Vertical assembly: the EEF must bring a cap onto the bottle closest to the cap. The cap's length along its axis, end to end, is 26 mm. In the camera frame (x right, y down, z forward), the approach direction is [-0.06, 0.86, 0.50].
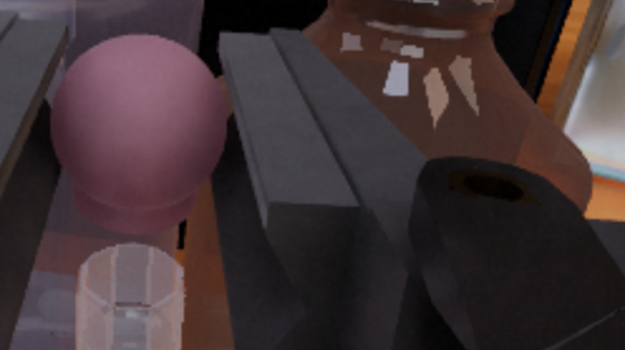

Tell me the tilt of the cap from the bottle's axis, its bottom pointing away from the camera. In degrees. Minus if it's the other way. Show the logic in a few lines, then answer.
Bottom at [135, 193]
20 mm back along its center line: [141, 81]
If it were straight, that would be at [140, 76]
The difference has a component of 4.7 px toward the camera
At about 3.12 px/mm, that's 4.7 / 3.12 = 1.5 mm
Its top leans asin(1.5 / 20) = 4° that way, so its bottom points away from the camera
Answer: 4
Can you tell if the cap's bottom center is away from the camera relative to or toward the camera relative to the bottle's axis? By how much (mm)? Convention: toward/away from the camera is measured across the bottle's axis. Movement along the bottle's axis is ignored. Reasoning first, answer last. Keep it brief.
Bottom at [135, 193], bottle at [132, 275]
Gap along the axis ≈ 16.5 mm
Pushed straight on, it lands at [131, 275]
Its miss has a component of 0.3 px toward the camera
Scale that way ≈ 4.02 px/mm
Offset = 0.3 / 4.02 = 0.1 mm
Answer: 0.1 mm toward
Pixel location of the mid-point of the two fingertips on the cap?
[140, 96]
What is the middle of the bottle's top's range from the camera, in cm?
12.6 cm
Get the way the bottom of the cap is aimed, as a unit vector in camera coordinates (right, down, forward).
[-0.08, 0.82, 0.56]
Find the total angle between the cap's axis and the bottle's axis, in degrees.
4
